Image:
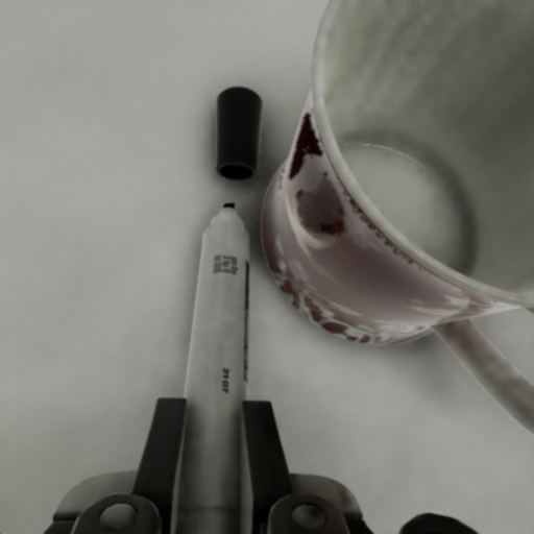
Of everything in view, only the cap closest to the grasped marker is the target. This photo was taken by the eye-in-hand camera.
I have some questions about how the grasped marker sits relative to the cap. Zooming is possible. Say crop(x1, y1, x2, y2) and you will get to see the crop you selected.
crop(160, 120, 310, 270)
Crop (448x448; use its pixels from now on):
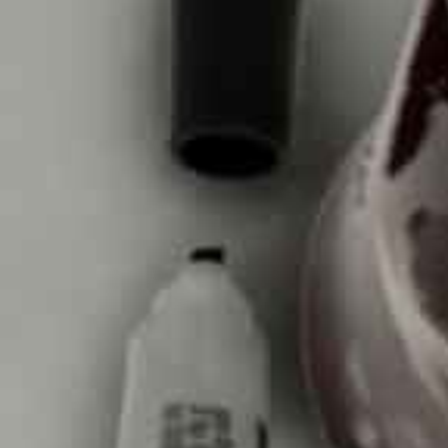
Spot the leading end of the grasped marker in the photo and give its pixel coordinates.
(210, 251)
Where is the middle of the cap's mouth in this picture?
(229, 154)
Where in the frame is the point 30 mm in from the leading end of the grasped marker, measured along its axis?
(200, 418)
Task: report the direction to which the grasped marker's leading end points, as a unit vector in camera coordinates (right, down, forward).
[-0.02, -0.73, 0.68]
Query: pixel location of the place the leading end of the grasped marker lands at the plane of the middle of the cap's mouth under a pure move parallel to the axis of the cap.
(216, 154)
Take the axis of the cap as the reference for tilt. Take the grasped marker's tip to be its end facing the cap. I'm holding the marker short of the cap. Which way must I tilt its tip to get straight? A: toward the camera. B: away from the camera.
A
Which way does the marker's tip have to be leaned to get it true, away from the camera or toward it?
Toward
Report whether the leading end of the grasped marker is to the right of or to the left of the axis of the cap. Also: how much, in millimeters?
left, 1.7 mm
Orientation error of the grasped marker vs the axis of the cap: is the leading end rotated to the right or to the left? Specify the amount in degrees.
0°
